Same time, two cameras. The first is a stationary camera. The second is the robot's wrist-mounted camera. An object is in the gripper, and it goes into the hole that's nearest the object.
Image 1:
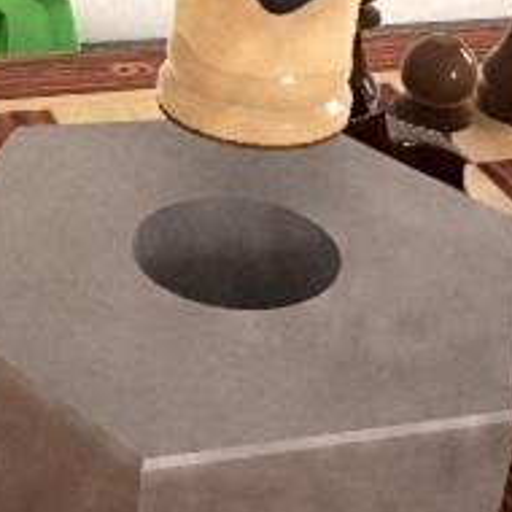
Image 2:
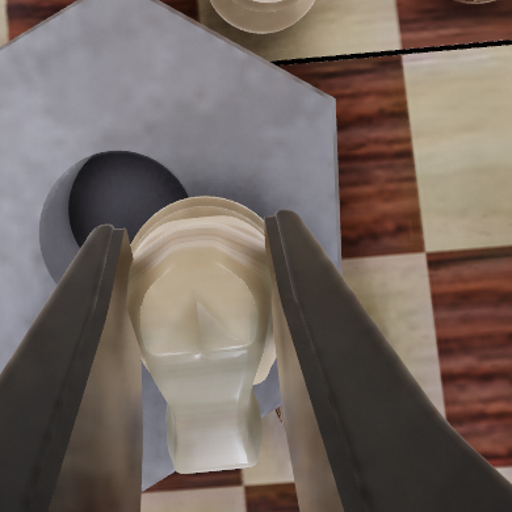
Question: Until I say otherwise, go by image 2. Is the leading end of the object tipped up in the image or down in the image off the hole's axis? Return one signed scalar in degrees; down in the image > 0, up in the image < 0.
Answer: -1
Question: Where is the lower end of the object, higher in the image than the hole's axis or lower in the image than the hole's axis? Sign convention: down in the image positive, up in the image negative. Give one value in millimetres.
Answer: 4
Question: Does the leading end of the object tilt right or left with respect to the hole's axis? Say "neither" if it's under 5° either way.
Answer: neither
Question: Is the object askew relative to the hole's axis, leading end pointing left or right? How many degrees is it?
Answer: 1° left
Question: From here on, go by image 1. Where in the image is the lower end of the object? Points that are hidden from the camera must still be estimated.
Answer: [252, 107]
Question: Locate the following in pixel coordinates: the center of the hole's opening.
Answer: [237, 250]
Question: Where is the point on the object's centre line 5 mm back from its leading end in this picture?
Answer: [259, 57]
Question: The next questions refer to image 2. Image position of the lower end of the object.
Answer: [206, 280]
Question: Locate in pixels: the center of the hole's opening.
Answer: [117, 231]
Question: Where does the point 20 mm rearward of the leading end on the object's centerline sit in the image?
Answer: [205, 328]
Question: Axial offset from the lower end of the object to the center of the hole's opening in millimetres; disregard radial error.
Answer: 9 mm
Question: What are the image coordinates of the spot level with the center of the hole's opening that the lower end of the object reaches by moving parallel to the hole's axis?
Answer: [208, 265]
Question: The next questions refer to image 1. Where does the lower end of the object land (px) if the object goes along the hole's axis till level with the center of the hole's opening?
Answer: [243, 188]
